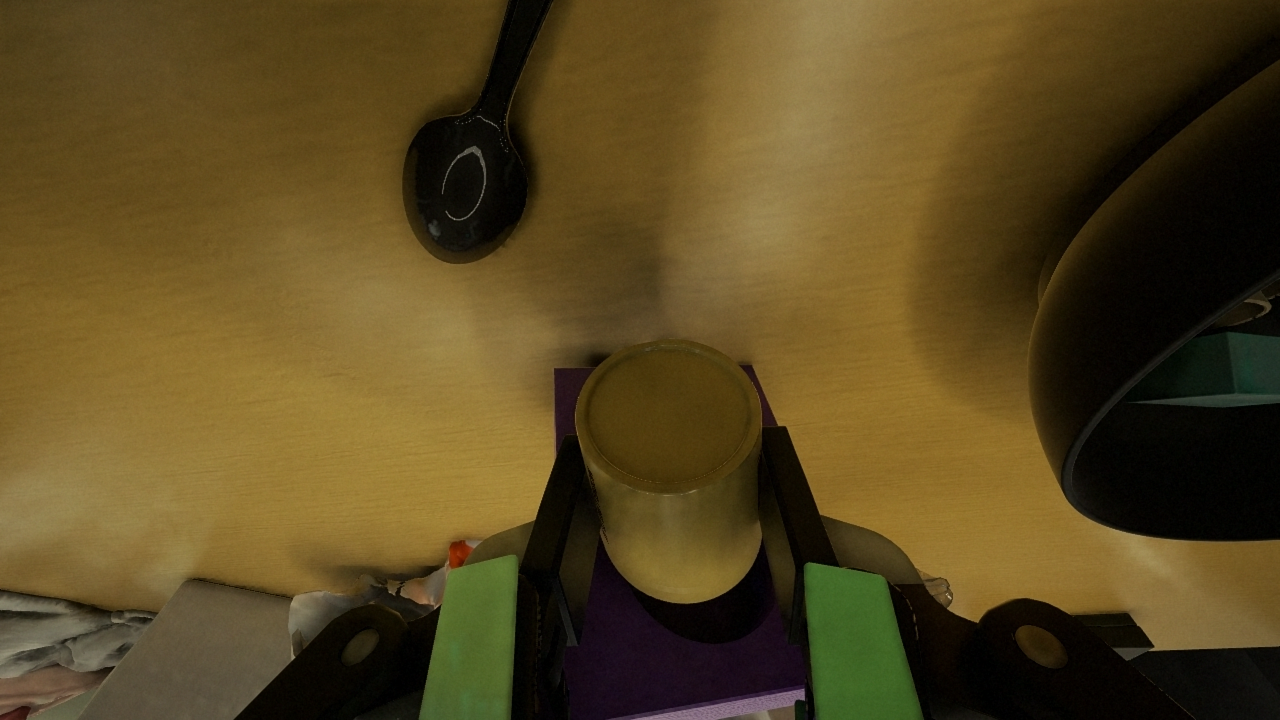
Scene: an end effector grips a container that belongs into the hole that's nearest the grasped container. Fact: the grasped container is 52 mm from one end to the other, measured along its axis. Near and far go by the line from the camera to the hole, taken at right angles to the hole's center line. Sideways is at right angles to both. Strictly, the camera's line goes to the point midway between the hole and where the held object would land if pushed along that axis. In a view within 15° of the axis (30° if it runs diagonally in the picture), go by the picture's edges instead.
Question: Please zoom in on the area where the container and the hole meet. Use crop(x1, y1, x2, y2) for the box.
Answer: crop(420, 290, 850, 720)
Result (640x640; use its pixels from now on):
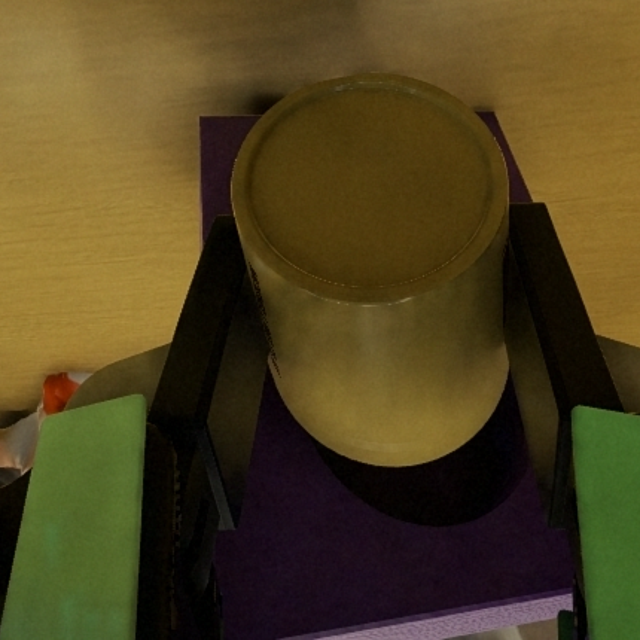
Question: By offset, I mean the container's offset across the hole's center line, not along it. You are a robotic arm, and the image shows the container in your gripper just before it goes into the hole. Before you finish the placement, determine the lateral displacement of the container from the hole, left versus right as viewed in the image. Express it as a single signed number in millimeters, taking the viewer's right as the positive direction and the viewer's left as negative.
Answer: -9.4 mm
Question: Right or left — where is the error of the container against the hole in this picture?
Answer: Left
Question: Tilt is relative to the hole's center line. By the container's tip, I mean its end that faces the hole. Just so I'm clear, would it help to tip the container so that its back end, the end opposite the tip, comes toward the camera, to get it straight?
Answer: No
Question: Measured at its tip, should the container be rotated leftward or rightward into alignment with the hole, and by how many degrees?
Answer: Leftward, 12°
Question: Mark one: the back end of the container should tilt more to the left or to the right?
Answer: right
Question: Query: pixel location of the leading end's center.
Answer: (385, 331)
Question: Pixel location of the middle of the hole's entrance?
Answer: (416, 381)
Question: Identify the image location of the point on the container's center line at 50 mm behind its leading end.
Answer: (366, 171)
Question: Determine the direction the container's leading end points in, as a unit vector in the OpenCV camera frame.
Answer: [0.12, 0.68, 0.73]
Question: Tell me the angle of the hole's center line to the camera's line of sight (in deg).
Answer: 26°
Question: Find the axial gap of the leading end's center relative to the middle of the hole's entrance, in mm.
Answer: 12.1 mm
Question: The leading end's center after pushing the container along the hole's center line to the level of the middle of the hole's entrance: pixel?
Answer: (373, 358)
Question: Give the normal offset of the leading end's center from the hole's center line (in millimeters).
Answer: 9.4 mm
